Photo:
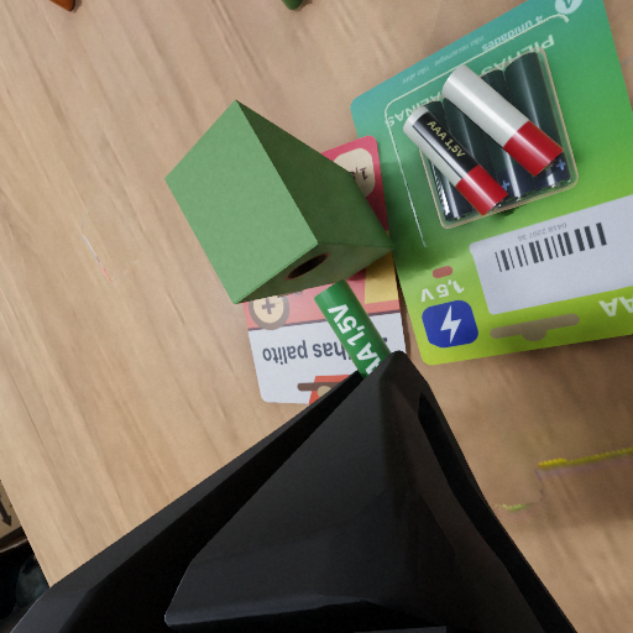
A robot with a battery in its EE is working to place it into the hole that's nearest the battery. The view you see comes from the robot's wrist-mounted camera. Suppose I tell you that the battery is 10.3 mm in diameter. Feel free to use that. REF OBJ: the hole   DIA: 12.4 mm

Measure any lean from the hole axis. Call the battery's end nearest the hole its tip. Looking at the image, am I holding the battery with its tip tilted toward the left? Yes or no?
Yes
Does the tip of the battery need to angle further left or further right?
Further right
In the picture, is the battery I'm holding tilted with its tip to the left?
Yes
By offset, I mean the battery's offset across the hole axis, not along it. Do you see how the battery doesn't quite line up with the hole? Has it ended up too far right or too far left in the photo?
It's ended up too far right.
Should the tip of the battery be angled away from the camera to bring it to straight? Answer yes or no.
yes
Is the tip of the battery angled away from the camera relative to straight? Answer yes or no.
no
